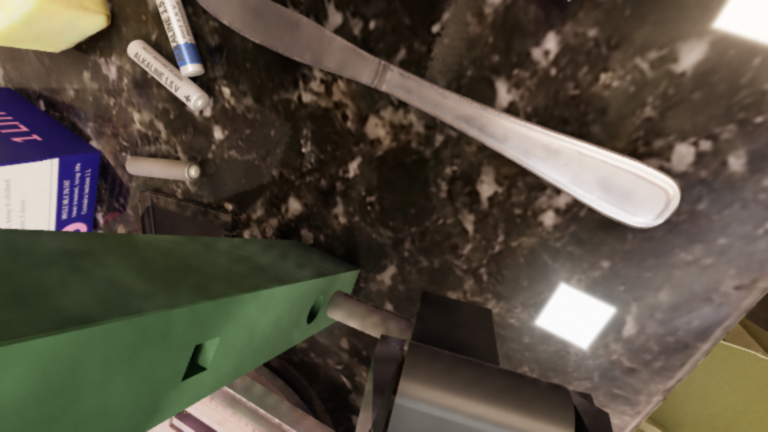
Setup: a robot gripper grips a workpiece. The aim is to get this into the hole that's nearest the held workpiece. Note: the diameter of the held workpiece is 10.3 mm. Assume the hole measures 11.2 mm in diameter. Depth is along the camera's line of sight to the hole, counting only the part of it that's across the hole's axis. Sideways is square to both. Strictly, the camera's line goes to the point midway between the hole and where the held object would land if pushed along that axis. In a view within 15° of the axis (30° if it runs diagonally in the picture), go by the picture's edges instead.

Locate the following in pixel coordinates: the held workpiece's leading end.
[332, 302]

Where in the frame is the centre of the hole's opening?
[315, 309]

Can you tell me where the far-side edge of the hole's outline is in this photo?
[319, 311]

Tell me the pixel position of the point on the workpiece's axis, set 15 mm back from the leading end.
[368, 317]

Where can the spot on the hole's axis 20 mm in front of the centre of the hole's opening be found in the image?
[363, 333]

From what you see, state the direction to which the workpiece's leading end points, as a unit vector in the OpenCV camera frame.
[-0.90, -0.27, 0.35]

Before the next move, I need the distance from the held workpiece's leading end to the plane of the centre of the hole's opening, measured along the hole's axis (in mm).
5

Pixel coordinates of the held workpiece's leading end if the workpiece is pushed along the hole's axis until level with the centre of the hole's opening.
[321, 297]

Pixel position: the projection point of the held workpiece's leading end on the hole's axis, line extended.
[326, 315]

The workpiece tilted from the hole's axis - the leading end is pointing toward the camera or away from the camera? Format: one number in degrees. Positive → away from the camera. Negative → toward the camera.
9

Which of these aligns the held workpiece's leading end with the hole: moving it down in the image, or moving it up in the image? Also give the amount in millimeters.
5 mm down

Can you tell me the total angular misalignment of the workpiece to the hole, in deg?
9
